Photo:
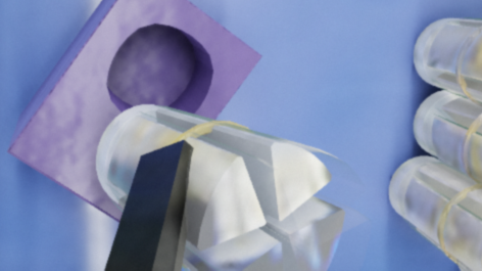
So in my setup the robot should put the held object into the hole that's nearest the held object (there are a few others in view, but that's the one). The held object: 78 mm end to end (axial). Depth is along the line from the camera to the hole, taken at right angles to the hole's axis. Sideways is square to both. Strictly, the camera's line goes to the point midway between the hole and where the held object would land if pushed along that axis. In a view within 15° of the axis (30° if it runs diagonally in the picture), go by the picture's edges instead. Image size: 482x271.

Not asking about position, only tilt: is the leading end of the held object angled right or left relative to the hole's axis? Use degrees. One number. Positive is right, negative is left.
-19
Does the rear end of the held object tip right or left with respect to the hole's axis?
Right
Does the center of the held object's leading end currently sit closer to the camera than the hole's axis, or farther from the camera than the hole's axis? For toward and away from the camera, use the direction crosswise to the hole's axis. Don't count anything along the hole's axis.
Farther
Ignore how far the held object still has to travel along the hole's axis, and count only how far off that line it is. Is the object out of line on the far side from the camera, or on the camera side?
On the far side from the camera, 15.2 mm.
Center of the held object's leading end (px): (141, 154)
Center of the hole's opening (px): (160, 77)
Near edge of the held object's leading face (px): (119, 112)
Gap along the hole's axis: 21.8 mm
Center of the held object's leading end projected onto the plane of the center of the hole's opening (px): (134, 135)
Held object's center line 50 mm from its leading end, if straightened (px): (168, 221)
